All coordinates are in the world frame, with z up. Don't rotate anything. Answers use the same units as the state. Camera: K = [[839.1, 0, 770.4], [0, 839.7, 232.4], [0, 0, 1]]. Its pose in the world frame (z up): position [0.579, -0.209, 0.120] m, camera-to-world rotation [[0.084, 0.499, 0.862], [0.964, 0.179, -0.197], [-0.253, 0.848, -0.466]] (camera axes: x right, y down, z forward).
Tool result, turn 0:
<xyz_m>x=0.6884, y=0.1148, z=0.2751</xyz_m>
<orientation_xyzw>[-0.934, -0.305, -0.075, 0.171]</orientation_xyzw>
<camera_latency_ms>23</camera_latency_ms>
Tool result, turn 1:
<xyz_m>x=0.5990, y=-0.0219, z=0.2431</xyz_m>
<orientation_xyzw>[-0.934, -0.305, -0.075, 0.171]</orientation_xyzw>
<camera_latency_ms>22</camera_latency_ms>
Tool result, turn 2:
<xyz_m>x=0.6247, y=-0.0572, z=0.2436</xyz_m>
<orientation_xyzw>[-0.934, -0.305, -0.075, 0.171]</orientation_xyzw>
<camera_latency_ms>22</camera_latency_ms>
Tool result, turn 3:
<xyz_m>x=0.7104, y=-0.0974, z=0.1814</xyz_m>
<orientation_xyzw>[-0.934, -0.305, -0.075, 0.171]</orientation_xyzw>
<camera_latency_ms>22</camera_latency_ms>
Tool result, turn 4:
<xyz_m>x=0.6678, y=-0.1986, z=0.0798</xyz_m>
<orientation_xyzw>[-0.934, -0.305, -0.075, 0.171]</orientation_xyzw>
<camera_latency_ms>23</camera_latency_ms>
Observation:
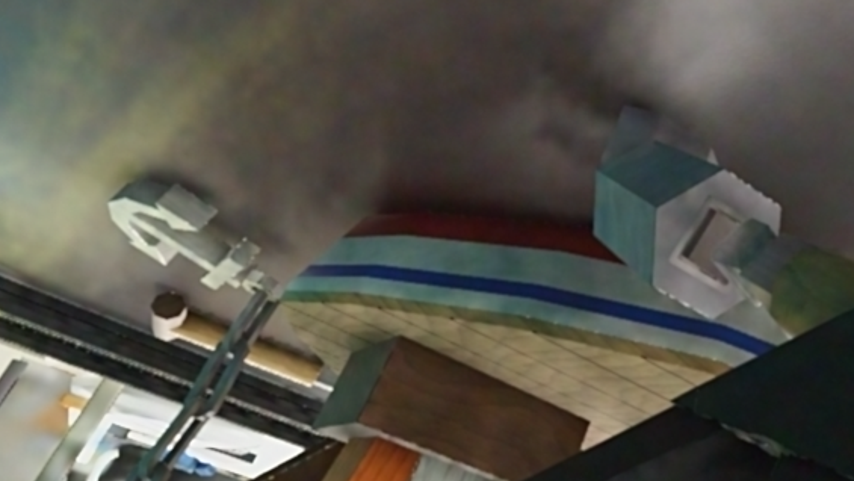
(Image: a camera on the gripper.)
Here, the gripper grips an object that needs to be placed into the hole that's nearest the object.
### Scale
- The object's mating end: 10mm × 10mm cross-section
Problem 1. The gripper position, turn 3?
x=0.7104, y=-0.0974, z=0.1814

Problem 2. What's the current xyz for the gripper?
x=0.6678, y=-0.1986, z=0.0798
